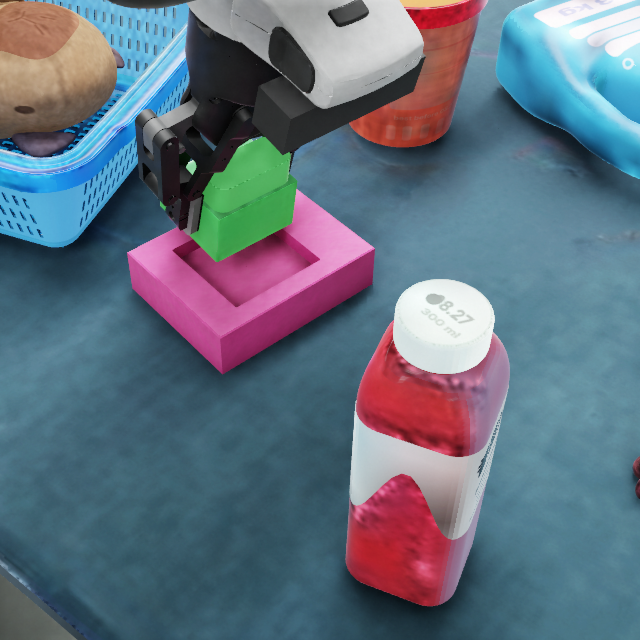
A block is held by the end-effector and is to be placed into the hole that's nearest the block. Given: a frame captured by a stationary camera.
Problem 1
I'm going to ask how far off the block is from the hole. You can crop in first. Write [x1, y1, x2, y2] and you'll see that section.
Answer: [60, 50, 430, 420]
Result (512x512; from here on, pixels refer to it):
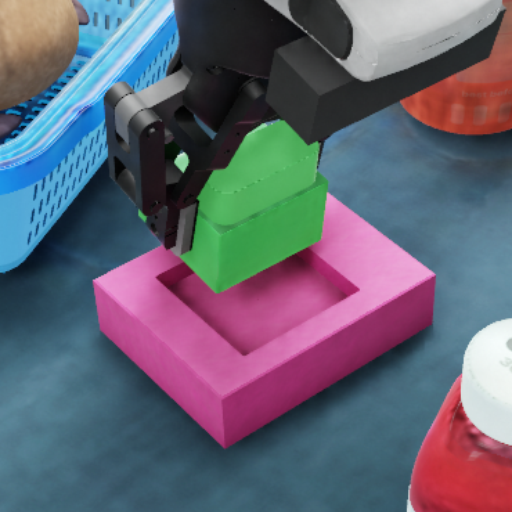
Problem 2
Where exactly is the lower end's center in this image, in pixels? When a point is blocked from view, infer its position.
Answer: (230, 226)
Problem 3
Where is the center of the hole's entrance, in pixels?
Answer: (257, 283)
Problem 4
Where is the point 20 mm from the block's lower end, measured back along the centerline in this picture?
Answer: (232, 196)
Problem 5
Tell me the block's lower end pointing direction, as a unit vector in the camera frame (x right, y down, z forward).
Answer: [-0.11, 0.64, 0.76]
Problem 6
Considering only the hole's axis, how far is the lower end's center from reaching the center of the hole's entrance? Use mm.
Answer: 7.2 mm
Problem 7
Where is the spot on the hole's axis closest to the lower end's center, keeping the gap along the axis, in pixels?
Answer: (256, 271)
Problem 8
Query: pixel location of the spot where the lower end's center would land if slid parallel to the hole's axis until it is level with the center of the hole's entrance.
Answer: (230, 238)
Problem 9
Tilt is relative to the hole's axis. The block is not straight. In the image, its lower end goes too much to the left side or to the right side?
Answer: left
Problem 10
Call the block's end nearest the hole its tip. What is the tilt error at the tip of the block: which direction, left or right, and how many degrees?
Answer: Left, 4.9°
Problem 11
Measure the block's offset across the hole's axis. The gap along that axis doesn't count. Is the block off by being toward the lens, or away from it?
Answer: Away from the lens, 32.4 mm.
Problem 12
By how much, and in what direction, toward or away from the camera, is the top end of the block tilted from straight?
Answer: 4.7° toward the camera
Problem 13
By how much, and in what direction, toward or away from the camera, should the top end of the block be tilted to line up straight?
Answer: 4.7° away from the camera
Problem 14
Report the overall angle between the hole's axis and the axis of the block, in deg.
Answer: 6.8
